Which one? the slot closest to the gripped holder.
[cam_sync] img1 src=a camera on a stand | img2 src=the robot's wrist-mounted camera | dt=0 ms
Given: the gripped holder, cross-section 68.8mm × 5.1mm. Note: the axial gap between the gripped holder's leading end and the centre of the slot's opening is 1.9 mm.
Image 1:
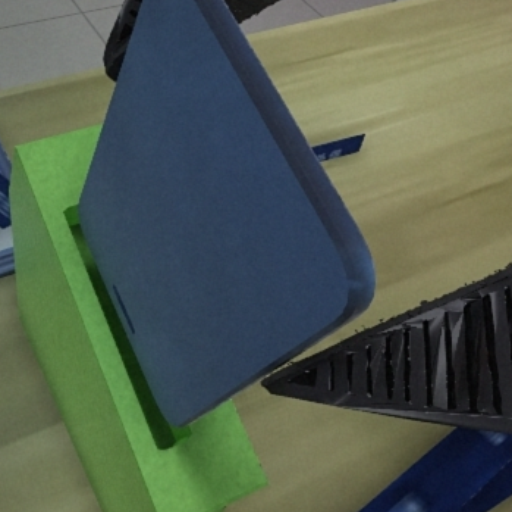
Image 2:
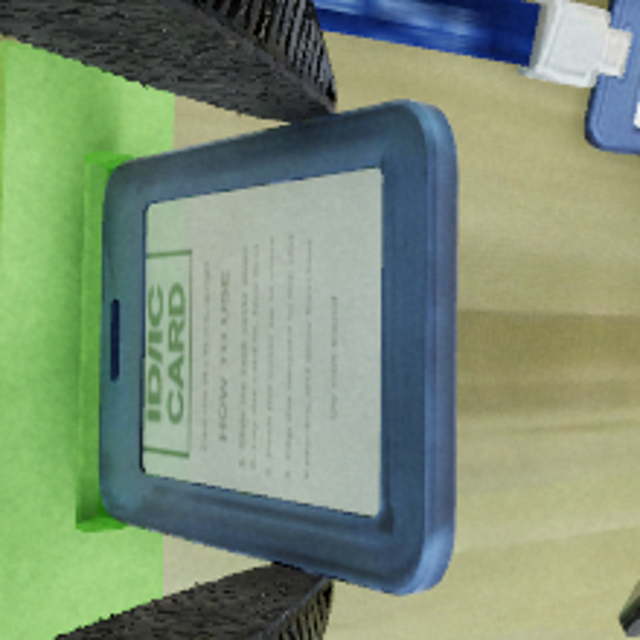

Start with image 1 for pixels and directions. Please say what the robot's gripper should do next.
It's lined up and straight, so push it straight in.
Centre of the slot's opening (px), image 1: (124, 317)
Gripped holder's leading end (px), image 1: (126, 314)
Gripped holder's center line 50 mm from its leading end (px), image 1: (169, 246)
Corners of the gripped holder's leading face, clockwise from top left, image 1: (78, 225), (93, 220), (179, 412), (162, 420)
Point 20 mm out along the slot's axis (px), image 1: (139, 295)
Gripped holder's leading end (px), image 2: (111, 340)
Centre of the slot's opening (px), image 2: (109, 340)
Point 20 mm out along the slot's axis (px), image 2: (153, 338)
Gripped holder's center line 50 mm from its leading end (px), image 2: (232, 342)
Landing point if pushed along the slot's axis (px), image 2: (107, 340)
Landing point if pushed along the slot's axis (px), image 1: (124, 316)

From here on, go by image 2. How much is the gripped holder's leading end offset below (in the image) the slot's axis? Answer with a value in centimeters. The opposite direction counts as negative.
0.01
